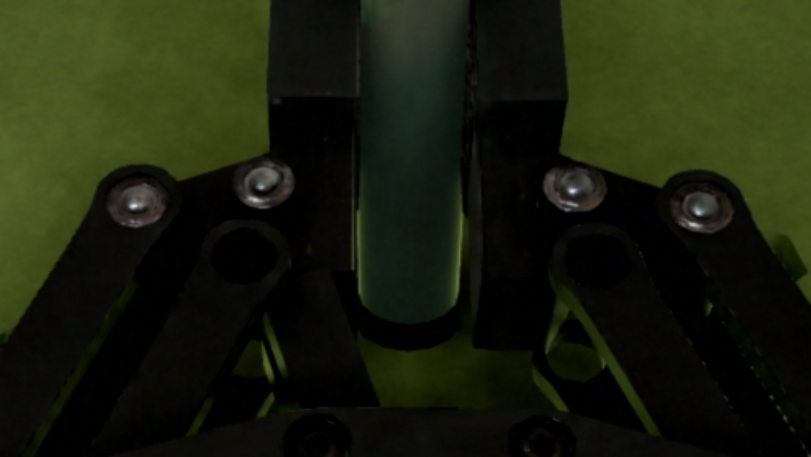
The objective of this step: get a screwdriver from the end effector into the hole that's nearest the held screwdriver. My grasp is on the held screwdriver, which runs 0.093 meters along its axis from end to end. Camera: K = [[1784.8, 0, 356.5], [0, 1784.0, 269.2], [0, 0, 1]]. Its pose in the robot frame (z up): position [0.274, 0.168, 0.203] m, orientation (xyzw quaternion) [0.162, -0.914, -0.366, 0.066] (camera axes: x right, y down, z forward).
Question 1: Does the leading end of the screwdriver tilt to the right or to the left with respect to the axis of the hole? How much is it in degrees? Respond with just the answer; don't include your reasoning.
0 degrees
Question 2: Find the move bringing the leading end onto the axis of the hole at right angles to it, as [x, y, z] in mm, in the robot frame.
[0.1, 0.0, 0.7]
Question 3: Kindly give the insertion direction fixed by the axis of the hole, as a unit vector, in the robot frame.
[-0.35, 0.94, 0.00]
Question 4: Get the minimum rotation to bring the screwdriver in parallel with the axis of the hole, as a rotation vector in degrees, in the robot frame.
[-5, -2, 0]
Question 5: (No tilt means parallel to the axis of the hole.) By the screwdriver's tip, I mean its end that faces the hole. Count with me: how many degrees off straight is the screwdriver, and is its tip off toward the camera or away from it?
5 degrees, toward the camera.
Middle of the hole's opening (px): (407,309)
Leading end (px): (408,299)
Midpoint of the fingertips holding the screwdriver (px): (410,7)
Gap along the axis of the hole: 1 mm
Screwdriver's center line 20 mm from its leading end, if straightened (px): (412,147)
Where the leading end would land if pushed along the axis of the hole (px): (408,304)
